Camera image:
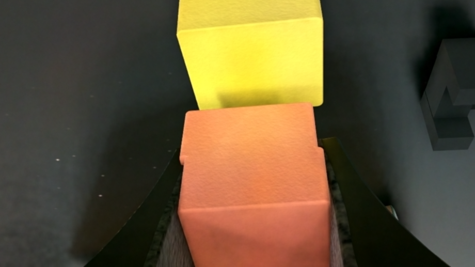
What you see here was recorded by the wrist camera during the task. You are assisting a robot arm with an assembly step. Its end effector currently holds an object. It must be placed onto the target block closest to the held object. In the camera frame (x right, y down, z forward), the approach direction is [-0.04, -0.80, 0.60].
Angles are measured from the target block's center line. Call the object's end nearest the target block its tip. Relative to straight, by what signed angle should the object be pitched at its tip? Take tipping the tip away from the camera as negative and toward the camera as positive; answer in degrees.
+11°
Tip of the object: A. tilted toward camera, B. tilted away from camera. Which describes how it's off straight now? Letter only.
B
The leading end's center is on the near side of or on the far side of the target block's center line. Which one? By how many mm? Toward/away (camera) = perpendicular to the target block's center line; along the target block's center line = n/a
far side, 20.1 mm
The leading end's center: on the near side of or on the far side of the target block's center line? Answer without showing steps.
far side
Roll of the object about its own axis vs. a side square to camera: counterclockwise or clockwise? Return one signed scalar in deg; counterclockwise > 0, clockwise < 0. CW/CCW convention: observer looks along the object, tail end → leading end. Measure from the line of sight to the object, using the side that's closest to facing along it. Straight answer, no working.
+6
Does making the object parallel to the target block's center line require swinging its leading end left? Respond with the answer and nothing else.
yes
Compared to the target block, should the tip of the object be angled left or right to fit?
Left.
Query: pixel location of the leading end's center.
(255, 151)
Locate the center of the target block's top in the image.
(255, 72)
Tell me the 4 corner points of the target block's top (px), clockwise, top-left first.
(174, 31), (323, 16), (323, 106), (200, 117)
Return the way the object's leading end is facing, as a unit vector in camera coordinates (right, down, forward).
[0.00, -0.68, 0.74]
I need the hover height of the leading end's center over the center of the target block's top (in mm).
11.7 mm
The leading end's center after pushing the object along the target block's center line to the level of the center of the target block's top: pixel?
(253, 118)
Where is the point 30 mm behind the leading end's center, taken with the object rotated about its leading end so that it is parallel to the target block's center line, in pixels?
(259, 253)
